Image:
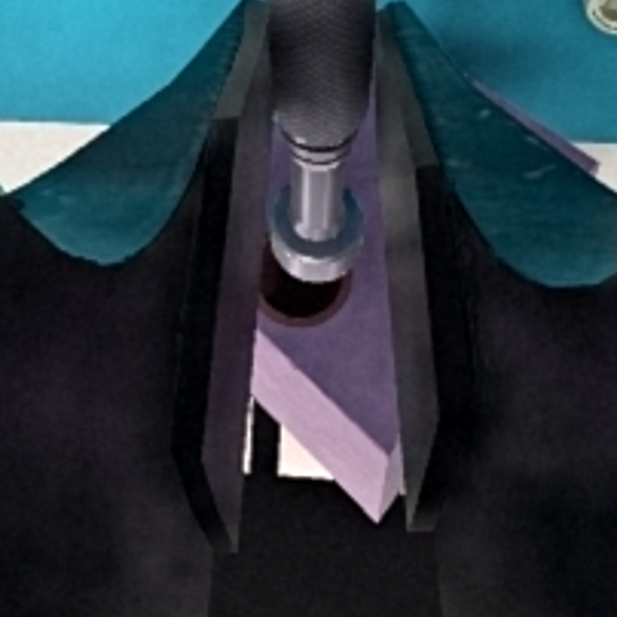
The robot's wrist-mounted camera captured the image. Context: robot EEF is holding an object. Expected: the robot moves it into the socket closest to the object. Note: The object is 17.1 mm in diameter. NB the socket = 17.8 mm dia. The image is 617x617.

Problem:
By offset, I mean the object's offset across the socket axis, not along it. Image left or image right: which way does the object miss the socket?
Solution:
Image right

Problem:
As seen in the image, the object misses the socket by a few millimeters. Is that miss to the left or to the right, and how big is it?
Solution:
To the right, 3.3 mm

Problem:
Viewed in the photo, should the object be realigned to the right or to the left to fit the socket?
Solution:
Left

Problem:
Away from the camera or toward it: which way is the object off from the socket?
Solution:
toward

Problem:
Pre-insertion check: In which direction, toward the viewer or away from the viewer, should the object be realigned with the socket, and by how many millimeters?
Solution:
Away from the viewer, 2.1 mm

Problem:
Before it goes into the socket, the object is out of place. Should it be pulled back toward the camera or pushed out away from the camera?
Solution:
Pushed out
